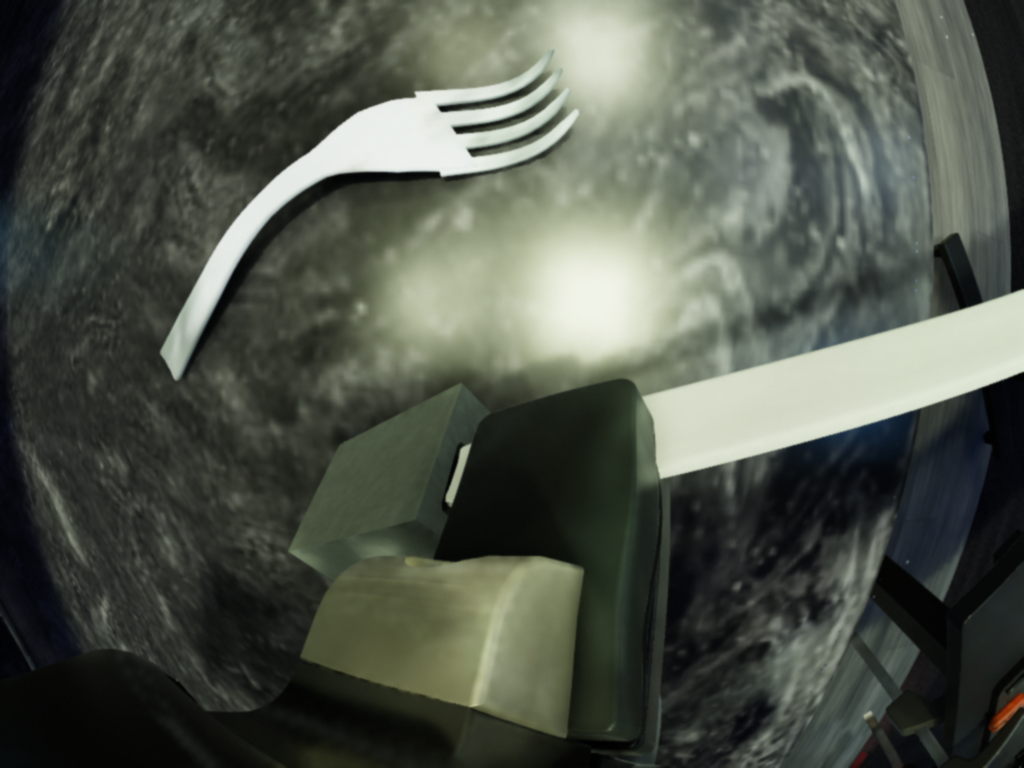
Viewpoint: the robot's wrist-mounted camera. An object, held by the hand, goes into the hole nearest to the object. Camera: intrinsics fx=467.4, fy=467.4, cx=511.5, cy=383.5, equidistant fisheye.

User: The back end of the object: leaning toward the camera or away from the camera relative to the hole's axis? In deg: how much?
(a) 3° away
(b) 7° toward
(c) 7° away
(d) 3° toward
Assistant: a
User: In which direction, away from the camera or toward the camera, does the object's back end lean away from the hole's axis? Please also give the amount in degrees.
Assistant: away, 3°
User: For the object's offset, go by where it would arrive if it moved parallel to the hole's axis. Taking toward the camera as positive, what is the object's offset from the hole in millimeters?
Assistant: 6.2 mm
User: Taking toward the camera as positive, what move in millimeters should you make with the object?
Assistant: -6.2 mm
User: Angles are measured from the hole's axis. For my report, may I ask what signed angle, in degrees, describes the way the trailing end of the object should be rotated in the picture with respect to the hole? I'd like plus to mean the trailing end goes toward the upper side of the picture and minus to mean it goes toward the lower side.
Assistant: +7°
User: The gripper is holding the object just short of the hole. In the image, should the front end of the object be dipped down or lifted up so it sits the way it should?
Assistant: down
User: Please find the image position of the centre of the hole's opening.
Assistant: [459, 480]
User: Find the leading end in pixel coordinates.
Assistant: [459, 478]
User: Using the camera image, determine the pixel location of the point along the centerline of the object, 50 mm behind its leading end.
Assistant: [836, 392]
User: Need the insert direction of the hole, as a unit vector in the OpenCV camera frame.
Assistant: [-0.79, 0.37, 0.50]
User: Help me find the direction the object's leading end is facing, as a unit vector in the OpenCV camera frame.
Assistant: [-0.85, 0.25, 0.46]
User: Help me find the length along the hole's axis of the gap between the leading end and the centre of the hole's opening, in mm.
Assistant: 5.4 mm
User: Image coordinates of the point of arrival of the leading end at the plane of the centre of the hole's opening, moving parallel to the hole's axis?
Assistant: [433, 487]
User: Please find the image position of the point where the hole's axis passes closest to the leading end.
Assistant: [484, 471]
